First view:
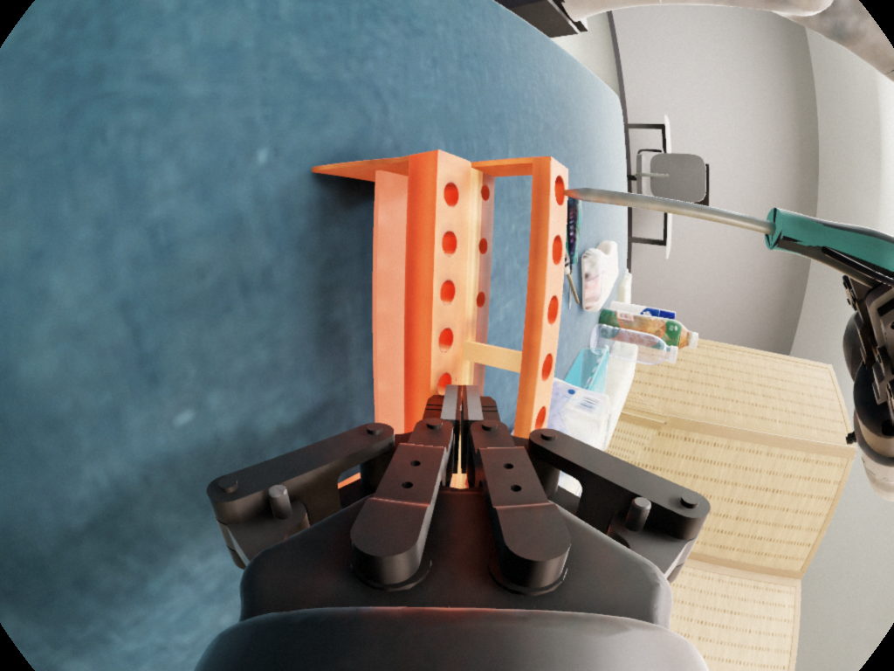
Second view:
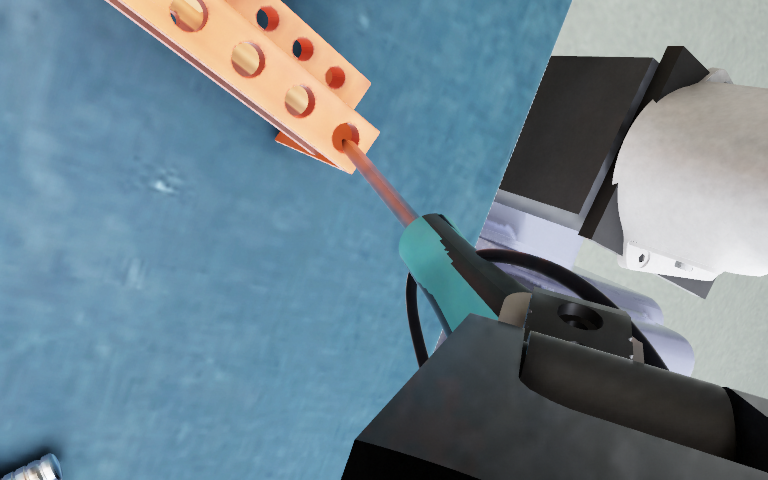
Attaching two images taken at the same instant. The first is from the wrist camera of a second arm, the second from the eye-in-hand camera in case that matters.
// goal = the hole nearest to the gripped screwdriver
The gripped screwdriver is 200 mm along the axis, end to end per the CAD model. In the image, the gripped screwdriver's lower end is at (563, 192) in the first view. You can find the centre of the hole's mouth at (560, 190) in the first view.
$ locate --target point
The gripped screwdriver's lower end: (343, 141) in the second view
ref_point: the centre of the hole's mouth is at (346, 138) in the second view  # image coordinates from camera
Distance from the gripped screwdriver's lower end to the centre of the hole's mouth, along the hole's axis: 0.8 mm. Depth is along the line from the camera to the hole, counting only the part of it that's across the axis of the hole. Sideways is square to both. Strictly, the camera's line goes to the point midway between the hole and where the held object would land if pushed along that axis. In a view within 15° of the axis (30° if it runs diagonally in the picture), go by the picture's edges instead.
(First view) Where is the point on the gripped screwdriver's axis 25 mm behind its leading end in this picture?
(622, 199)

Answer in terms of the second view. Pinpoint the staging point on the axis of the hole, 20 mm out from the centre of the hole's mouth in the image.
(367, 145)

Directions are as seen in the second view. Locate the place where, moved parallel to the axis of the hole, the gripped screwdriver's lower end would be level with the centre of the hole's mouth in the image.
(343, 140)

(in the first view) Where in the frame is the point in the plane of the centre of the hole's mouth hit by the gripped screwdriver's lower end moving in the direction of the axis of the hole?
(561, 192)

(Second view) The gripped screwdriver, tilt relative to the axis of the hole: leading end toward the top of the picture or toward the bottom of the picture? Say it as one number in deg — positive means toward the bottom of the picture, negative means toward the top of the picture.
-12

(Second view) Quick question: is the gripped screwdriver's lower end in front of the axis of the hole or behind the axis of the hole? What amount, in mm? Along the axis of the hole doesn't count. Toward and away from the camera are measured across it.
1.0 mm in front

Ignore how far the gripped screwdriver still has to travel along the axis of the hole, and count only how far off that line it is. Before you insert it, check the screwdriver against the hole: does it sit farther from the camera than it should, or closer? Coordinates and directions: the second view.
Closer

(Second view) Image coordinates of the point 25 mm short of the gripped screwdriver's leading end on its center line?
(360, 160)

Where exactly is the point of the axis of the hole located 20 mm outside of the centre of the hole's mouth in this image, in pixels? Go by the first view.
(607, 191)

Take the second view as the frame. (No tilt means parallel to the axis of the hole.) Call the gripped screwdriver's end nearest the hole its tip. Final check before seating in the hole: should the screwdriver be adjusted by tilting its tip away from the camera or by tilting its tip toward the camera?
It should be adjusted by tilting its tip 6° toward the camera.

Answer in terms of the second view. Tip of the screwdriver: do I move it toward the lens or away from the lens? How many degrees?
Toward the lens, 6°

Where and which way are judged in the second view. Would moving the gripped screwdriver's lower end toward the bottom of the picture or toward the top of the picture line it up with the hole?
up

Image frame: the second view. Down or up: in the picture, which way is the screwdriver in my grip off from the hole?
down
